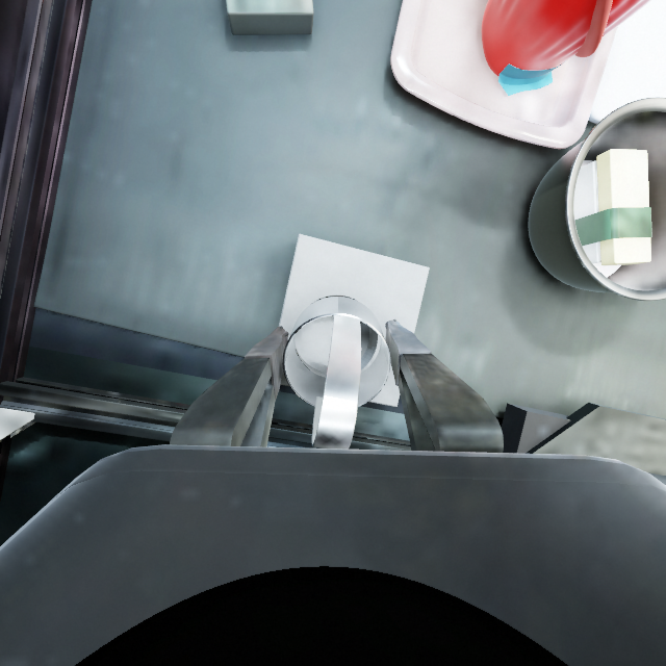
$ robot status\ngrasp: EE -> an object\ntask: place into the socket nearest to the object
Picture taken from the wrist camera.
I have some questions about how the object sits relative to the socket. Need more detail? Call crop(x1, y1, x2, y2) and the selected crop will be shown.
crop(220, 280, 450, 510)
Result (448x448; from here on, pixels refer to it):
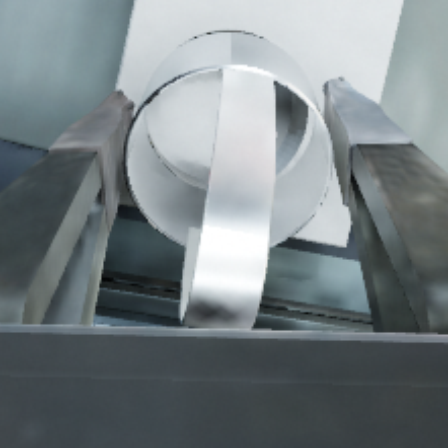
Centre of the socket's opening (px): [228, 111]
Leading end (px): [229, 117]
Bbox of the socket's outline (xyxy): [146, 29, 308, 192]
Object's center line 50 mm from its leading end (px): [226, 204]
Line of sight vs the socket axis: 9 degrees
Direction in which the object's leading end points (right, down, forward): [0.02, -0.35, 0.94]
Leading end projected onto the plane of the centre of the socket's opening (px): [217, 110]
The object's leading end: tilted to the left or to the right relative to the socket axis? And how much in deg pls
Right, 9 degrees
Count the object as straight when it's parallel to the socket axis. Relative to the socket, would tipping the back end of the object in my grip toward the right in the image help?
Yes
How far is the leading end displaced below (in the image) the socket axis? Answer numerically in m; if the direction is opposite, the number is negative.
-0.0005
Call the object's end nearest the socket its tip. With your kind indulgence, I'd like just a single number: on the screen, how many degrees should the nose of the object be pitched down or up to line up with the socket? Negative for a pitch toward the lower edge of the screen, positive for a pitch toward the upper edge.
-17°
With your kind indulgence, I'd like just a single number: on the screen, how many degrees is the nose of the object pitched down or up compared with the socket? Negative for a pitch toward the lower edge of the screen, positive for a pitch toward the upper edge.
+17°
